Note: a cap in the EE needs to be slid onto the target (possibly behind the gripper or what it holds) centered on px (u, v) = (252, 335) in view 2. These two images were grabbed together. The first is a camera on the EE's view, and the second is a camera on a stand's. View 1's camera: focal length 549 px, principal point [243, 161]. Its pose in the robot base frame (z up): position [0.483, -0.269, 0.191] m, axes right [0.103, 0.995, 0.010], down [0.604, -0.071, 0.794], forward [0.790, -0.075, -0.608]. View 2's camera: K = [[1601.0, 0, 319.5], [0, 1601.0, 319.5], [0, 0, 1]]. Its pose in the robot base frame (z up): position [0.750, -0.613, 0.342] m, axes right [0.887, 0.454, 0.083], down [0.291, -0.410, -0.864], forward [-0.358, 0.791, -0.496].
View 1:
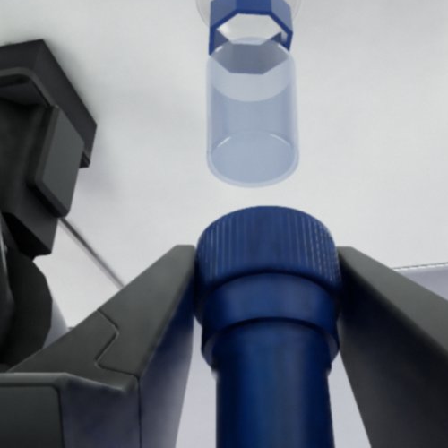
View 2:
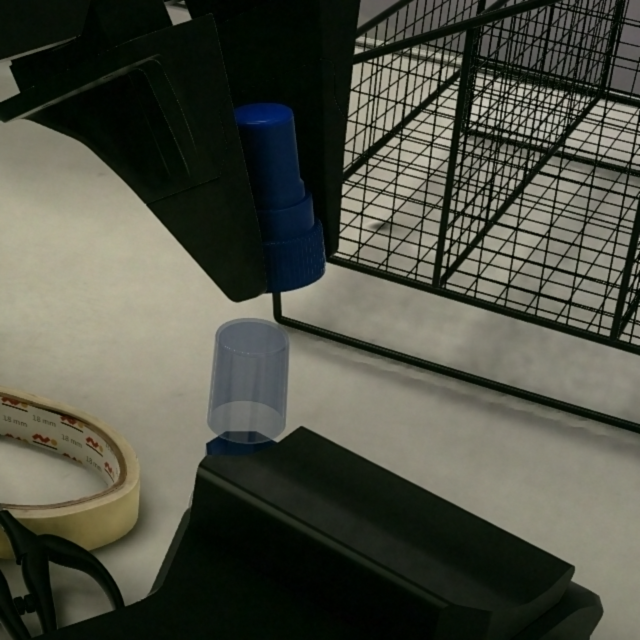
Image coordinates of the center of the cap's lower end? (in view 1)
[265, 252]
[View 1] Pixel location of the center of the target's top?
[253, 162]
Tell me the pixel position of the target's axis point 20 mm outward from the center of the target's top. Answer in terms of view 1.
[255, 244]
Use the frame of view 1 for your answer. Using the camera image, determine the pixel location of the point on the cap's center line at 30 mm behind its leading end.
[272, 400]
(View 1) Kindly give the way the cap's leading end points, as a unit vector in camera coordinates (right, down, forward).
[-0.01, -0.67, 0.74]
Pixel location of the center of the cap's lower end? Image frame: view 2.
[273, 274]
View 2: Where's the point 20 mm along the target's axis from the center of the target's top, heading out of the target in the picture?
[257, 271]
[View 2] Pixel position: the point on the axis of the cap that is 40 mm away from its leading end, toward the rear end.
[260, 131]
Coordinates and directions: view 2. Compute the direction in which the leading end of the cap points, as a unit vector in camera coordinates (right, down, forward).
[0.07, 0.91, 0.41]
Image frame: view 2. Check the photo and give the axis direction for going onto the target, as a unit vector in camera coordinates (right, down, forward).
[-0.08, 0.86, 0.50]
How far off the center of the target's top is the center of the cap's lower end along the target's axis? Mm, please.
19.7 mm
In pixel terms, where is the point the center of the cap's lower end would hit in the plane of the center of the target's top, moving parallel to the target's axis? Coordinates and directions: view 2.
[268, 337]
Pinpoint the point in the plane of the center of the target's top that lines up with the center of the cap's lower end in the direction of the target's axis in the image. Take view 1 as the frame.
[262, 173]
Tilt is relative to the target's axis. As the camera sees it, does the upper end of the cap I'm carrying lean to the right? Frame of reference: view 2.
No
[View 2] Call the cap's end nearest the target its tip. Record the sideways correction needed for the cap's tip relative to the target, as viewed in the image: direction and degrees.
Left, 9.0°
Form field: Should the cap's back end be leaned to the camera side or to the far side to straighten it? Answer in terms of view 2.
The back end should be leaned 5.9° to the camera side.
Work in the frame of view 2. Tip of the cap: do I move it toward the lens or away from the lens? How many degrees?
Away from the lens, 5.9°
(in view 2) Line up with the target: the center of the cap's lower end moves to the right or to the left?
left
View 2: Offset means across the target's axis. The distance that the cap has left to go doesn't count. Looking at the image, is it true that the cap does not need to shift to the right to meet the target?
Yes
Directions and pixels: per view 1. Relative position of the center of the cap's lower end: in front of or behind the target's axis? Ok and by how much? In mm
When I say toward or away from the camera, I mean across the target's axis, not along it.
behind, 4.0 mm
